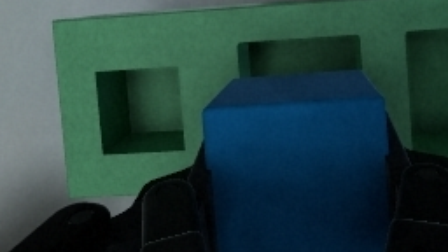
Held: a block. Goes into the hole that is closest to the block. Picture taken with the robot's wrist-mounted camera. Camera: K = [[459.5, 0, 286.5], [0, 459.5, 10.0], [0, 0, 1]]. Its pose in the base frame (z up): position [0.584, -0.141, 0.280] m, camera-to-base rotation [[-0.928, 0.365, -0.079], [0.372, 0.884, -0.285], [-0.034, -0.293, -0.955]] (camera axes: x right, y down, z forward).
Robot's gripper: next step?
Shift the block 1 mm to the left and 11 mm nearer to the camera. Then push it straight in.

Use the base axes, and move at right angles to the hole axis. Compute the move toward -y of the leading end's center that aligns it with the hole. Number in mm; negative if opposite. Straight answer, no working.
9

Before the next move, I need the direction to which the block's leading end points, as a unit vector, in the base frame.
[-0.13, -0.28, -0.95]

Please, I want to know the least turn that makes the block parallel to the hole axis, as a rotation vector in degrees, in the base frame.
[-1, 2, 0]

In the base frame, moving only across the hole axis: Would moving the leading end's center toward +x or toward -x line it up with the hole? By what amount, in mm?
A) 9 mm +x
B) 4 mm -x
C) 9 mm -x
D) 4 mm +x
B

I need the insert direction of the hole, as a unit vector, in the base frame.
[-0.15, -0.30, -0.94]

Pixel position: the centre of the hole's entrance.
x=302, y=101

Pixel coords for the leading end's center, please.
x=301, y=140

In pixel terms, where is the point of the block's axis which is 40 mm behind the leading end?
x=300, y=183

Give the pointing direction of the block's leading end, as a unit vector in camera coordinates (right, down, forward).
[0.04, -0.02, 1.00]

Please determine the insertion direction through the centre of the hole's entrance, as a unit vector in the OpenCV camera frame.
[0.06, -0.05, 1.00]

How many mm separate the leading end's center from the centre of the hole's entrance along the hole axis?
Unclear from nearly end-on: roughly 13 to 33 mm. A look from the side would help.

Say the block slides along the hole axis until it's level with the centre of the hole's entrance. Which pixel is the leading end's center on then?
x=302, y=127
